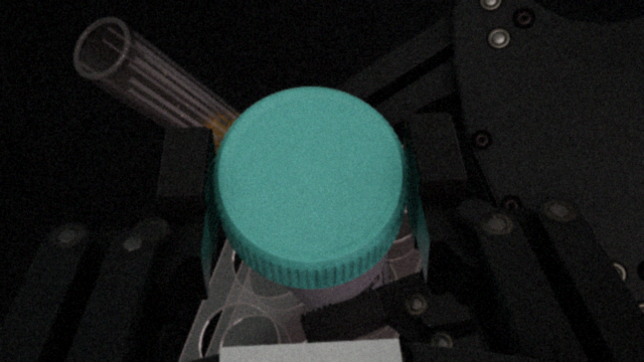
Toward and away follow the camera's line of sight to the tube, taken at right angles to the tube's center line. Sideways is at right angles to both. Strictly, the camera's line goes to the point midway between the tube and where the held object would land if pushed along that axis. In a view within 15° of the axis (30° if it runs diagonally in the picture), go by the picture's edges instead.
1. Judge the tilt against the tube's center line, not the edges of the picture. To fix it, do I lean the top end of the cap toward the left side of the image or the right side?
Left side

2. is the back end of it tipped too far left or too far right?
right

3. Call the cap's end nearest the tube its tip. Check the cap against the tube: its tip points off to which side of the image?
Left
